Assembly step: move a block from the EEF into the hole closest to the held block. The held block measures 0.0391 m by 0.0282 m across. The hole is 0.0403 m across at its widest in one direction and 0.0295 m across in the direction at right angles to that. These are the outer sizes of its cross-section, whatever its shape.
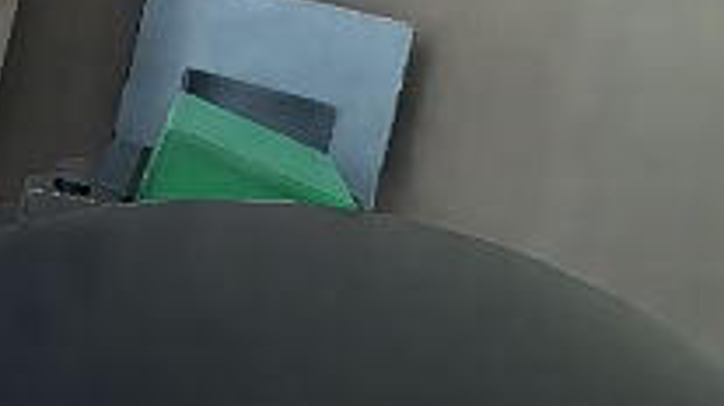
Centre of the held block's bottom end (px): (210, 226)
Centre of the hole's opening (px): (236, 189)
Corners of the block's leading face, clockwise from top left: (179, 88), (332, 154), (241, 362), (90, 296)
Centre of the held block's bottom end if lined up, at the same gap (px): (224, 212)
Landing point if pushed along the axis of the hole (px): (223, 202)

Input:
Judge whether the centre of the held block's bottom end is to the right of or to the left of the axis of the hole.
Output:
Left

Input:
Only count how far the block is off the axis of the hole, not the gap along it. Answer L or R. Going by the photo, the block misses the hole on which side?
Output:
L

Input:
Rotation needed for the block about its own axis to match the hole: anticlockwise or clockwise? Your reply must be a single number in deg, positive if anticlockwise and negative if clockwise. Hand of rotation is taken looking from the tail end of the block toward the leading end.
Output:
10

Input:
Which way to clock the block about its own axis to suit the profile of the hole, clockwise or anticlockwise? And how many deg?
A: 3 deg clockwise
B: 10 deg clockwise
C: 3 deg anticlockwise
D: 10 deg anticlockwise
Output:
D

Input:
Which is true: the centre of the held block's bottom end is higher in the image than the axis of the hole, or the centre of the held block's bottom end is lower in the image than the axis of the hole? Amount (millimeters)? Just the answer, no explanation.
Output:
Lower, 2.4 mm

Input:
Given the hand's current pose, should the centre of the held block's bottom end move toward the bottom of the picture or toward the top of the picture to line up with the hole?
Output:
Up
